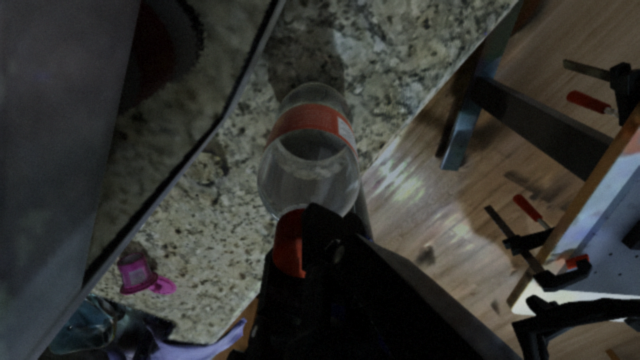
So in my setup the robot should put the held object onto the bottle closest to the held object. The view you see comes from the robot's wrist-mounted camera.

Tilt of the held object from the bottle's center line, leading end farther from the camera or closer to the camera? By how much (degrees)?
1° closer
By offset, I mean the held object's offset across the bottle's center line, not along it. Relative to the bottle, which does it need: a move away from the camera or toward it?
away
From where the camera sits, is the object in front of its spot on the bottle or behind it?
in front
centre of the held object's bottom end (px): (304, 230)
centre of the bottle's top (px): (304, 230)
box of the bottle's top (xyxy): [273, 206, 334, 252]
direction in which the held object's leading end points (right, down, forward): [-0.01, -0.55, 0.84]
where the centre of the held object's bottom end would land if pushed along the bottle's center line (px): (304, 227)
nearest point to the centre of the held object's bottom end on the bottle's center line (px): (303, 233)
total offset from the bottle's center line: 2.1 mm
